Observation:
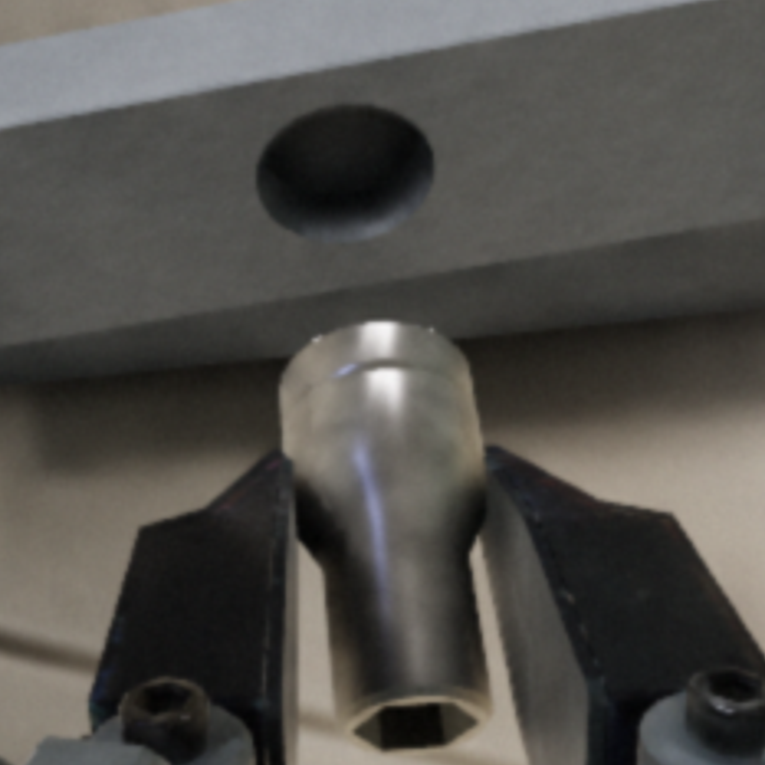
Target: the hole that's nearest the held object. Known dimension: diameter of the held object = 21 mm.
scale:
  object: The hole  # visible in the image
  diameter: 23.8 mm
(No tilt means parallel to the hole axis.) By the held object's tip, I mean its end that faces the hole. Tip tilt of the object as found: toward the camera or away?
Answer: As found, the tip is tilted 2° toward the camera.
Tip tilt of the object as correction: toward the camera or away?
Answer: As correction, the tip should be tilted 2° away from the camera.
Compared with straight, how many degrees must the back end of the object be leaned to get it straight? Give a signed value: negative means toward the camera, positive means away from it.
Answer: -2°
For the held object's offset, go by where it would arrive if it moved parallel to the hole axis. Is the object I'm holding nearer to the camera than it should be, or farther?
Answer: It's nearer than it should be.
